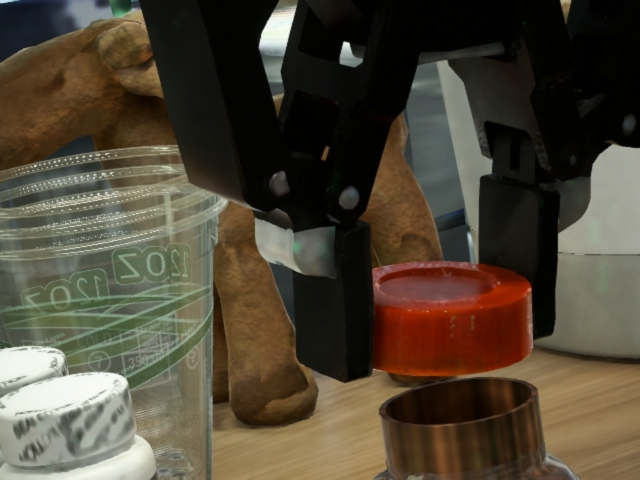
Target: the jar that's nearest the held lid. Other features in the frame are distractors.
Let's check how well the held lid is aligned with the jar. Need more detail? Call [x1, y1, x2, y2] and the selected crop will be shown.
[300, 150, 620, 470]
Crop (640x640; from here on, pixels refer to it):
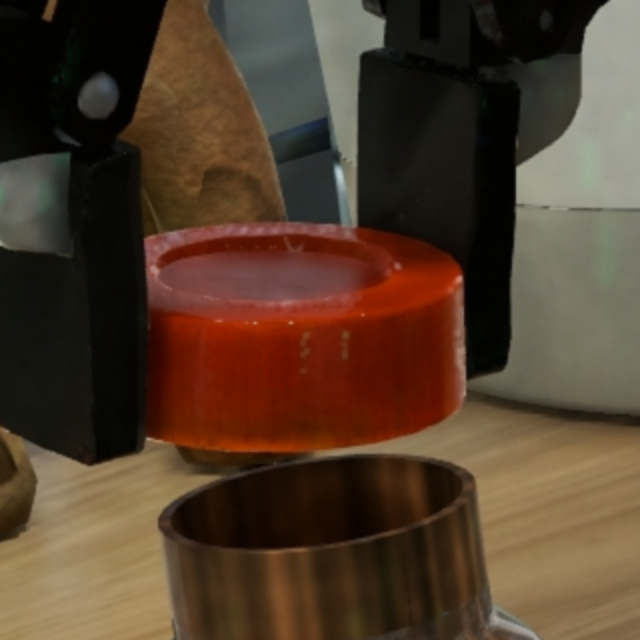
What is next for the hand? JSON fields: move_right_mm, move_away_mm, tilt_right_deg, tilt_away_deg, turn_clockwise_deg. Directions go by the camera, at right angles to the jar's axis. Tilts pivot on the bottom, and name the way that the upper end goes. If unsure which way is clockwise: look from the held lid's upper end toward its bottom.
{"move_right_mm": 3.0, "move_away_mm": -4.3, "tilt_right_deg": -7, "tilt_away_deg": 2, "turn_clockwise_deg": 0}
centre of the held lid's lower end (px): (274,395)
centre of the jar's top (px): (316,502)
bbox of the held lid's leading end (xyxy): [84, 341, 465, 453]
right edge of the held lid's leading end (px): (465,391)
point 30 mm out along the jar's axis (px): (281,251)
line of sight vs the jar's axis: 74°
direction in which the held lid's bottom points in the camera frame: [0.02, 0.97, 0.25]
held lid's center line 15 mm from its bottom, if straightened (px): (257,270)
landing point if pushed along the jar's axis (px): (288,495)
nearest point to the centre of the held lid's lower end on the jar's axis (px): (302,401)
